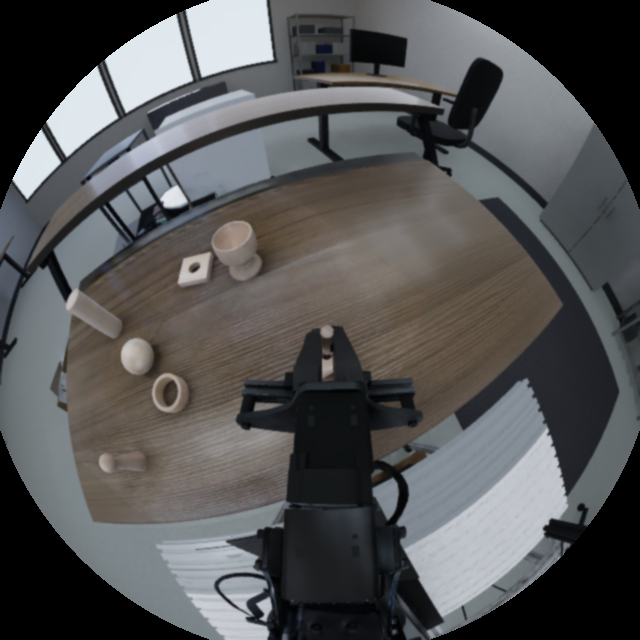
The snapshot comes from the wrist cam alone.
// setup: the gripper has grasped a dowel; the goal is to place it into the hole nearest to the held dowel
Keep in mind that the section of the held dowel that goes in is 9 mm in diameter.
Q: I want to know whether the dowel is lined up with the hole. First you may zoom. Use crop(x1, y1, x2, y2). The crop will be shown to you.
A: crop(280, 300, 380, 400)
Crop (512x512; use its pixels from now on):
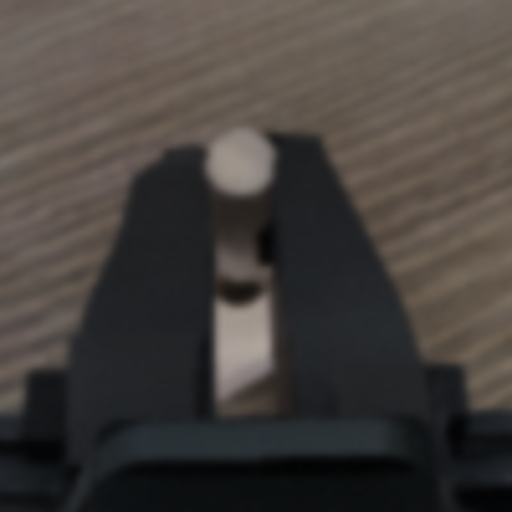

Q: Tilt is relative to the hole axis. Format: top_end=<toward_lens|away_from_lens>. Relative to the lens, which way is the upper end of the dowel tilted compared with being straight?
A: top_end=toward_lens

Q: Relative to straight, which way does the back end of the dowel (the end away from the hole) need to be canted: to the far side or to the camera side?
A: Far side

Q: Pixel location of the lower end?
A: x=241, y=255

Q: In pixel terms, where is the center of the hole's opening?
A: x=239, y=278

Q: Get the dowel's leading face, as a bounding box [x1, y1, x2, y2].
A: [214, 228, 268, 281]

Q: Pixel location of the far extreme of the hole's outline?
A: x=239, y=251

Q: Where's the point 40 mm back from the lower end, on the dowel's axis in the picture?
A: x=239, y=181

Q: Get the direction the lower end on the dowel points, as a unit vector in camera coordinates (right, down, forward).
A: [0.04, 0.36, 0.93]

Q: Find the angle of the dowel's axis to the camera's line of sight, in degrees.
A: 14°

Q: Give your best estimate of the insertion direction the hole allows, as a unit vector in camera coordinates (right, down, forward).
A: [0.03, 0.42, 0.91]

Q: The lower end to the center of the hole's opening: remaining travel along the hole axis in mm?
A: Unclear from this far: about 12 to 34 mm. A closer look would help.

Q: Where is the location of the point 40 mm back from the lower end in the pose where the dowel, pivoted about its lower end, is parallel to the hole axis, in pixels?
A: x=240, y=164

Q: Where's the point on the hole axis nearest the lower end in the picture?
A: x=239, y=253

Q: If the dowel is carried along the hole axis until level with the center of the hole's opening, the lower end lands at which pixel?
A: x=242, y=279
